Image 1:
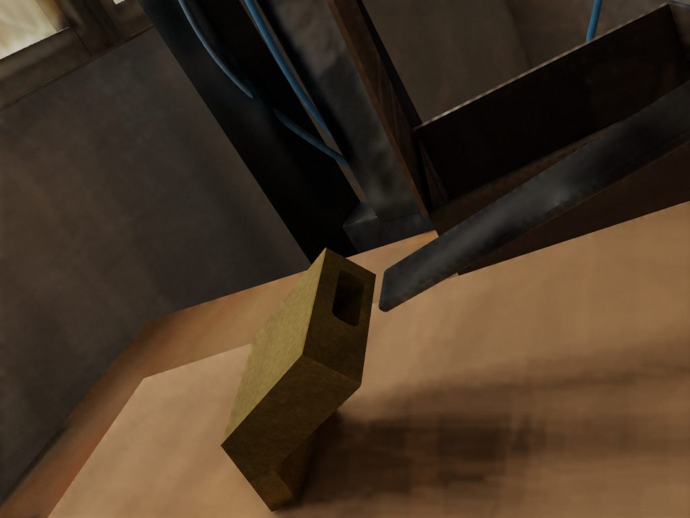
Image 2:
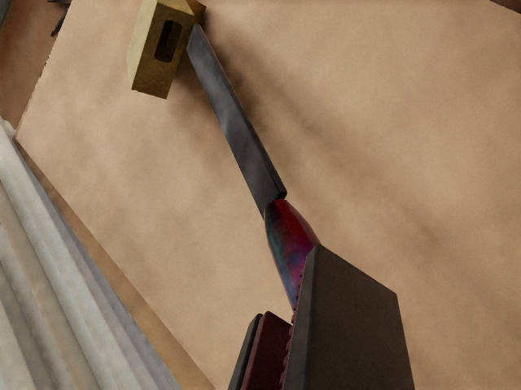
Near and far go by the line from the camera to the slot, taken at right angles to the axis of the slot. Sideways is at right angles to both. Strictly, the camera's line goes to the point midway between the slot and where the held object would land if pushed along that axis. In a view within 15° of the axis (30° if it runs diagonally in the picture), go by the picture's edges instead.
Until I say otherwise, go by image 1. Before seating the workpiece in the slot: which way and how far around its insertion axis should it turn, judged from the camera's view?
clockwise 4°
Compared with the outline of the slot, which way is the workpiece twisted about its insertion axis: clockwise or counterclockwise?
It's twisted counterclockwise.
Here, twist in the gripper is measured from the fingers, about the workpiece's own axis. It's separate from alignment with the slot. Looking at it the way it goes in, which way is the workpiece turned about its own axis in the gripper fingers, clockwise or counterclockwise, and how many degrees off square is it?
12° counterclockwise
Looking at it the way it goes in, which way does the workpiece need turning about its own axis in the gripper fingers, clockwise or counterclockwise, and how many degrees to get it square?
12° clockwise
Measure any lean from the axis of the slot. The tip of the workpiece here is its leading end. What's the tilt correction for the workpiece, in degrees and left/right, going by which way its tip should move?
12° right
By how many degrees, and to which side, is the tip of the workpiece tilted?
12° to the left
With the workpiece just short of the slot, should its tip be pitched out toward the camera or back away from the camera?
Out toward the camera
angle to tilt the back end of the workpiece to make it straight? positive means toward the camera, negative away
-6°
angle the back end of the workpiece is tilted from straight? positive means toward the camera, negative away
+6°
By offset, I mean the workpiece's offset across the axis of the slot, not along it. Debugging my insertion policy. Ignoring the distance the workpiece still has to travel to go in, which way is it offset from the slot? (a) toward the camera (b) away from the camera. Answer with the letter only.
b
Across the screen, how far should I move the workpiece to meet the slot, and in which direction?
5.7 mm to the left
